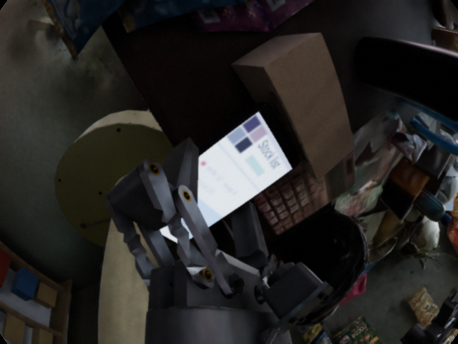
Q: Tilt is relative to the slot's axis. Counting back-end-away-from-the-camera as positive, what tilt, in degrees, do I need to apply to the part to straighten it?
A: -3 degrees
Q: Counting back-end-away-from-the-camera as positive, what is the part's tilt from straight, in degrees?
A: 3 degrees
